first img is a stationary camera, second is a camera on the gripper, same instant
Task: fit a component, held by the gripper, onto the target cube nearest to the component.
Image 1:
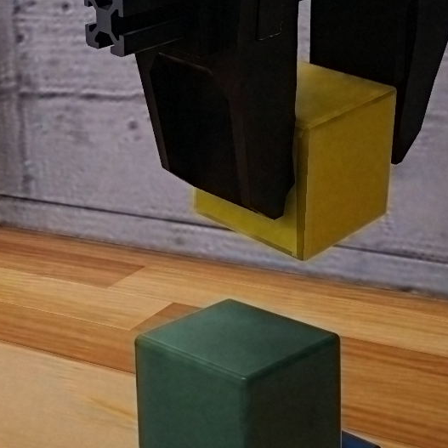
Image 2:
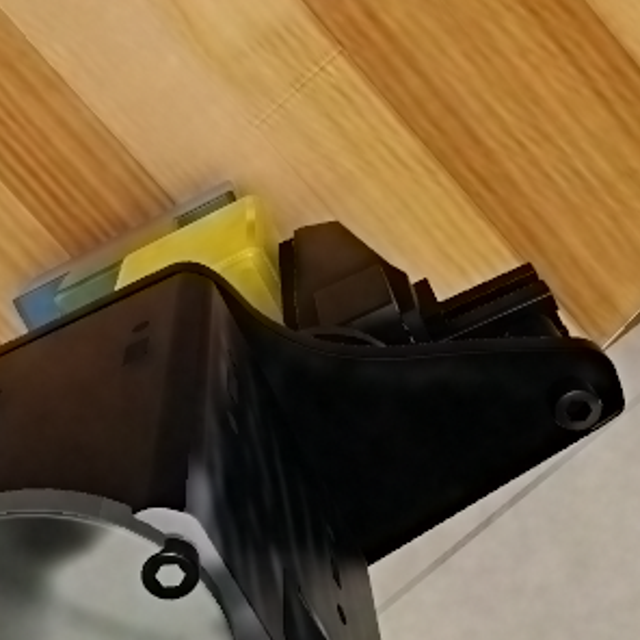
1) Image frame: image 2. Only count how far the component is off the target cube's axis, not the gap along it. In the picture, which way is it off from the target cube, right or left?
right

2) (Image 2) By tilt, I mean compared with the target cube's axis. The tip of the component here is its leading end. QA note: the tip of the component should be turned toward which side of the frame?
Left

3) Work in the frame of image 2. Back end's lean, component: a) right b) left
b

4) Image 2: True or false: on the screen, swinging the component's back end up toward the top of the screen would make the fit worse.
False

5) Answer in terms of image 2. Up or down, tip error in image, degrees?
Up 11.8°

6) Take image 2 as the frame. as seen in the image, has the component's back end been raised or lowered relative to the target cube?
it's been lowered.

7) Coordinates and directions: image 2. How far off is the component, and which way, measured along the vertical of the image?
12.4 mm toward the top
